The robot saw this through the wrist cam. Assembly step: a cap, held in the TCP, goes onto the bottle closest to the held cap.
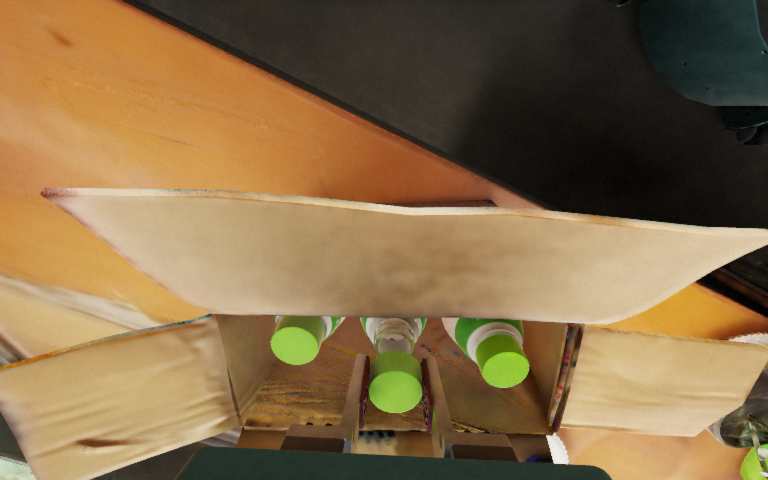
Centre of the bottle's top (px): (394, 347)
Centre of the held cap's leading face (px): (395, 372)
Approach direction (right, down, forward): [0.01, -0.38, 0.93]
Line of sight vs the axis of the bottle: 40.1°
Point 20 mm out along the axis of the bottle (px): (394, 370)
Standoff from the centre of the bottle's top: 15.2 mm
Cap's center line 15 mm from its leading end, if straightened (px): (395, 392)
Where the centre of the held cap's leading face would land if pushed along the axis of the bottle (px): (394, 354)
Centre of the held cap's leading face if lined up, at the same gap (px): (394, 364)
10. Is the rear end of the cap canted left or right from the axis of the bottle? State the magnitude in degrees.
Left, 0.1°
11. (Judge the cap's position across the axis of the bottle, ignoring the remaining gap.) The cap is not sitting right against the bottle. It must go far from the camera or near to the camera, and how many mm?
Near to the camera, by 5.7 mm.
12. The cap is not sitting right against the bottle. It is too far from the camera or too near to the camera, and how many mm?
Too far from the camera, by 5.7 mm.
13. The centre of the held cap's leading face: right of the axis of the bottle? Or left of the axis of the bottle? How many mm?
Right, 0.1 mm
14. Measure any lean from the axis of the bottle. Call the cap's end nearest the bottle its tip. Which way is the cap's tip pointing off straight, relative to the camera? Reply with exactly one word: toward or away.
away
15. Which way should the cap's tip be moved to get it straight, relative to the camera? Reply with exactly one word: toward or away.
toward
